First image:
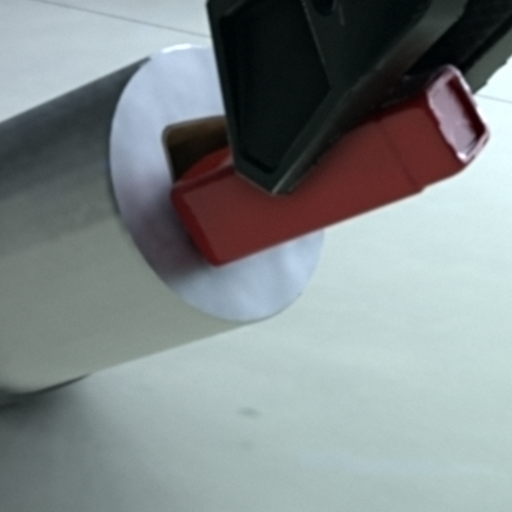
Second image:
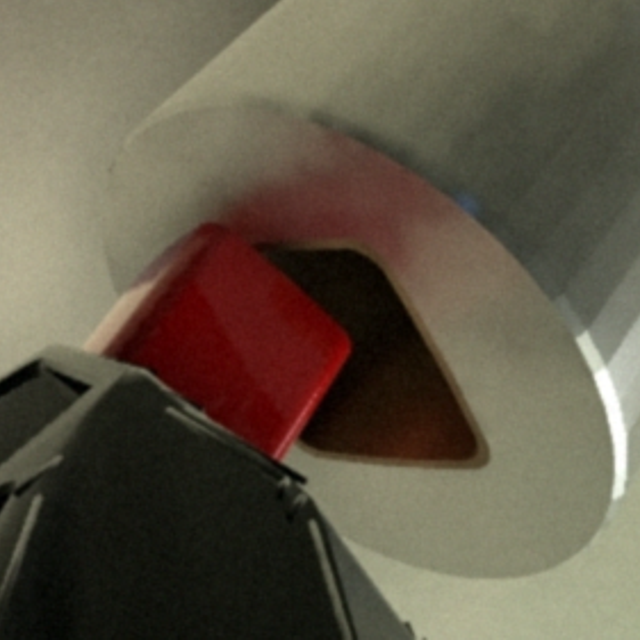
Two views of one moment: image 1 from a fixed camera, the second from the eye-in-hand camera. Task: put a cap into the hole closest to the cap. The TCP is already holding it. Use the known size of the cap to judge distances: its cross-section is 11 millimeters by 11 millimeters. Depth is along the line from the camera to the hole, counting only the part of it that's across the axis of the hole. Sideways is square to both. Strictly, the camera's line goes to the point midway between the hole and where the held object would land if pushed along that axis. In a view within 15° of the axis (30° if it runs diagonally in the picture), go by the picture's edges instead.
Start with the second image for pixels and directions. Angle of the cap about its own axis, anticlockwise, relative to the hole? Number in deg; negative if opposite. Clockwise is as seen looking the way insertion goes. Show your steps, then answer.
Across its leading end, its midline runs from [170, 243] to [315, 372]
Matched to the hole, that would run from [190, 236] to [293, 377]
So it's rolled about 21° anticlockwise
=> 21
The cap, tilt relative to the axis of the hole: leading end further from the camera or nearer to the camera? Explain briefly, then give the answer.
If it were straight, the cap would be seen about 57° from end-on
It's seen about 59° from end-on
Its rear end leans 59 - 57 = 2° further from the camera, so its leading end points nearer to the camera
=> Nearer
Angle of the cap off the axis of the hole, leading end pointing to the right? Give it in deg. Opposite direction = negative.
-6
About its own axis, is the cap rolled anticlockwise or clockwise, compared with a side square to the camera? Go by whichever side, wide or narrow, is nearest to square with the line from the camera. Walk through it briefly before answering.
Across its leading end, its midline runs from [170, 243] to [315, 372]
Square to the camera, that would run from [164, 251] to [323, 366]
So it's rolled about 11° clockwise
=> Clockwise
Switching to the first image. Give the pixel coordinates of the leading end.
[211, 211]
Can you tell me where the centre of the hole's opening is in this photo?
[224, 181]
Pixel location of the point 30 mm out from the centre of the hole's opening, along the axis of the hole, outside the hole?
[414, 110]
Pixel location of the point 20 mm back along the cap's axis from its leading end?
[348, 158]
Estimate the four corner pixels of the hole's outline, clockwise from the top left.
[160, 129], [249, 114], [284, 231], [197, 253]
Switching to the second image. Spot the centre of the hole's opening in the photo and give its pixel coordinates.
[332, 357]
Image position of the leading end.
[243, 308]
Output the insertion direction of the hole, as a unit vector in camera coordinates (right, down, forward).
[0.59, -0.55, 0.59]
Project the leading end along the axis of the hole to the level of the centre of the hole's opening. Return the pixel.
[255, 294]
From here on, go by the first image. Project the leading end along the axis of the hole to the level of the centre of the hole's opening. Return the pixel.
[204, 214]
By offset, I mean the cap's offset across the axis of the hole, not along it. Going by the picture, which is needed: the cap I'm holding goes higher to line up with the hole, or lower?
higher
